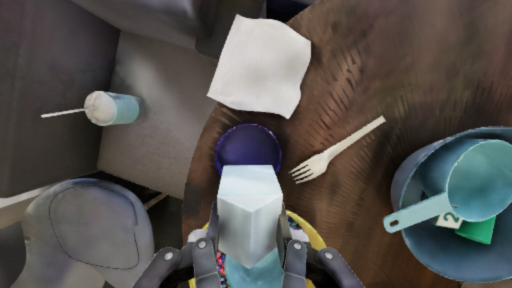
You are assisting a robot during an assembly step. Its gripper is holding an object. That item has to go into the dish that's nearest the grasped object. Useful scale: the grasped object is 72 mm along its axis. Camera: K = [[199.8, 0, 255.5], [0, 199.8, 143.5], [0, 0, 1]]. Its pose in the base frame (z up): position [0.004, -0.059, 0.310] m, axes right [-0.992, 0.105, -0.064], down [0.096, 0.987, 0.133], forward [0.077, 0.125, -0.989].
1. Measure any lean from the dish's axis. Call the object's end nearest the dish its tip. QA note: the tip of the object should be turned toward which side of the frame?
Right
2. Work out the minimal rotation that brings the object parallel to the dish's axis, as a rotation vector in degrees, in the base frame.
[12, 8, 0]
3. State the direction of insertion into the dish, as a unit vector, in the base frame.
[0.00, 0.00, -1.00]
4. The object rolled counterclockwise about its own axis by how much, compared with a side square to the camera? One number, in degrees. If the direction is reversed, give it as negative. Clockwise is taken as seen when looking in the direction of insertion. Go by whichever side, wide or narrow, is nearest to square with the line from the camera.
-7
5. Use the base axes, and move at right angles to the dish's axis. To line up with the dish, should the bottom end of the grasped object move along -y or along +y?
-y
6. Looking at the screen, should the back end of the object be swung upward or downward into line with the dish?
upward
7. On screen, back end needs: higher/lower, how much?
Higher, 11°
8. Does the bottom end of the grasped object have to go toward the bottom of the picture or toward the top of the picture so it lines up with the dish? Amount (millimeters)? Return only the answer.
16.8 mm up
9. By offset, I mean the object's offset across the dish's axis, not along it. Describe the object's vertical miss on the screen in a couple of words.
Too far down
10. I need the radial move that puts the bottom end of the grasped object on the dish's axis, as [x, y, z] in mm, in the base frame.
[4.9, -17.4, 0.0]
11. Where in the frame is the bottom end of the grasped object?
(247, 187)
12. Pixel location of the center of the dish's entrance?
(247, 157)
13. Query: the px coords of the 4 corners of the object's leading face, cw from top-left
(223, 164), (272, 164), (268, 207), (223, 208)
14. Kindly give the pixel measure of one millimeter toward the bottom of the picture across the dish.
0.7
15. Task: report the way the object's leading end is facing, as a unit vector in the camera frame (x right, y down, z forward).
[-0.10, -0.33, 0.94]
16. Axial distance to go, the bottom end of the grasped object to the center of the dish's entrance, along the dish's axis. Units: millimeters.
Unclear when looking along the axis: about 61 to 89 mm. A side view would help.
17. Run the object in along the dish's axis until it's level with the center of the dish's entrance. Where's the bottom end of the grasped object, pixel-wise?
(252, 169)
